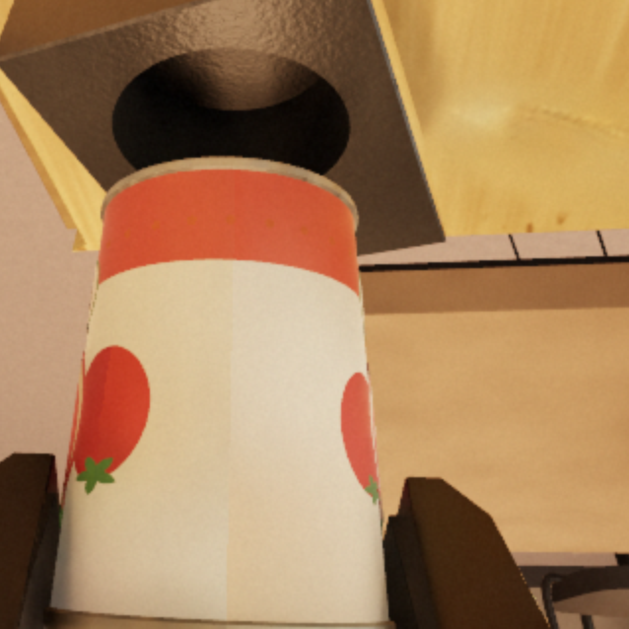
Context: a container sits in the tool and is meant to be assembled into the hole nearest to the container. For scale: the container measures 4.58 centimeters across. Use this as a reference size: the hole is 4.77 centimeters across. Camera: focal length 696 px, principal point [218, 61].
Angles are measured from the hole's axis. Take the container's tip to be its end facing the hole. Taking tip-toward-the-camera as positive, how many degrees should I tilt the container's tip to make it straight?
-9.1 degrees

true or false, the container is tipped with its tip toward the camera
true

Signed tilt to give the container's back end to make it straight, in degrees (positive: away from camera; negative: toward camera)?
-9.1°
